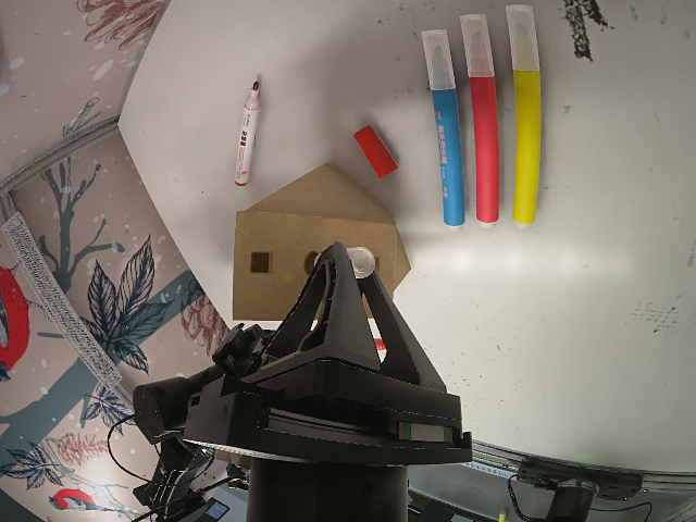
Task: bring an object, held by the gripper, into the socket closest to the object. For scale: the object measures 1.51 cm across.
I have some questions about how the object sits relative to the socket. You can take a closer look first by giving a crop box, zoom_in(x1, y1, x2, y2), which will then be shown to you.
zoom_in(290, 210, 400, 320)
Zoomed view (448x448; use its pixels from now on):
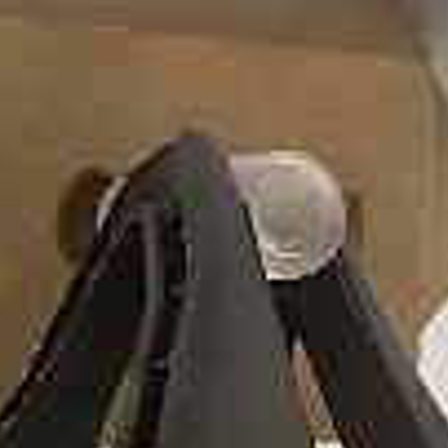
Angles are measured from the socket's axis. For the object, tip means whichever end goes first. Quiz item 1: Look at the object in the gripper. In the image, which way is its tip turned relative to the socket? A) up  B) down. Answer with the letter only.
B
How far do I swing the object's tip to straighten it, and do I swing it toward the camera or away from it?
11°, away from the camera
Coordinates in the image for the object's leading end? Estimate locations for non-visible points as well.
[145, 225]
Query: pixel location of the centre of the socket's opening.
[115, 224]
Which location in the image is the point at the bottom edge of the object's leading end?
[144, 279]
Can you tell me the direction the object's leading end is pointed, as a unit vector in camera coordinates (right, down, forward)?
[-0.54, 0.05, 0.84]
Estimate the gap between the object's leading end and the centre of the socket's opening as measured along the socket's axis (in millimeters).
20.2
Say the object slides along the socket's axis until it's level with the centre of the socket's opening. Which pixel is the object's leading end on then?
[105, 223]
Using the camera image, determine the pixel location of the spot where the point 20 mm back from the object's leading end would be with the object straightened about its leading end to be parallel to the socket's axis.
[193, 226]
